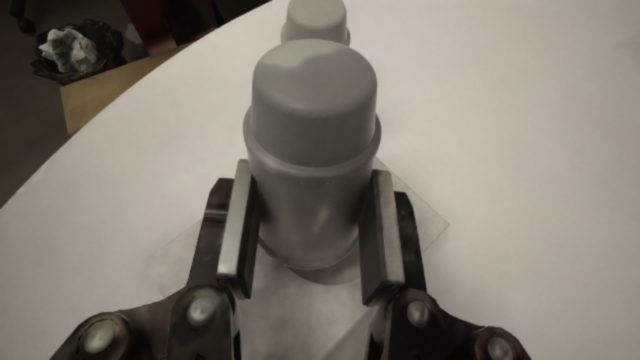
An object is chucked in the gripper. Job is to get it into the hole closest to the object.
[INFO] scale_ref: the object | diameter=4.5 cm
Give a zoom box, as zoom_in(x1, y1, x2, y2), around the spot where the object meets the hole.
zoom_in(170, 50, 480, 360)
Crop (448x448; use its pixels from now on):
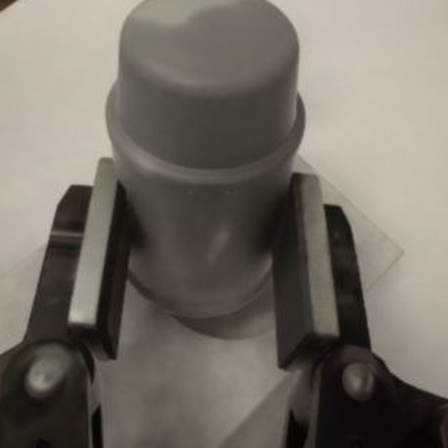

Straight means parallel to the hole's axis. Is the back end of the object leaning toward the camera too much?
No

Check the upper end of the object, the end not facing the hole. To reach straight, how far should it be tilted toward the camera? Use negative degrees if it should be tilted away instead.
10°

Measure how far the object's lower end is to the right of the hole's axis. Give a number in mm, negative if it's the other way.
-9.4

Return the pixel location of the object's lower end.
(198, 241)

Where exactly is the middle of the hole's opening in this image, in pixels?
(230, 250)

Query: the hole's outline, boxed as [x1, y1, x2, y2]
[144, 174, 315, 339]

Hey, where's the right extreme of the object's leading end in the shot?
(277, 254)

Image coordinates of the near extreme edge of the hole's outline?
(216, 338)

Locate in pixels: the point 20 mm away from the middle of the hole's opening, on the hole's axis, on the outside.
(237, 225)

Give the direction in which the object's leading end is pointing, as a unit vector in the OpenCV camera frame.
[-0.07, 0.59, 0.81]

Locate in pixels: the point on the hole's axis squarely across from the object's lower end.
(232, 243)

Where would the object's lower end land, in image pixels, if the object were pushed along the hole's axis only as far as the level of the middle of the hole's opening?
(198, 247)
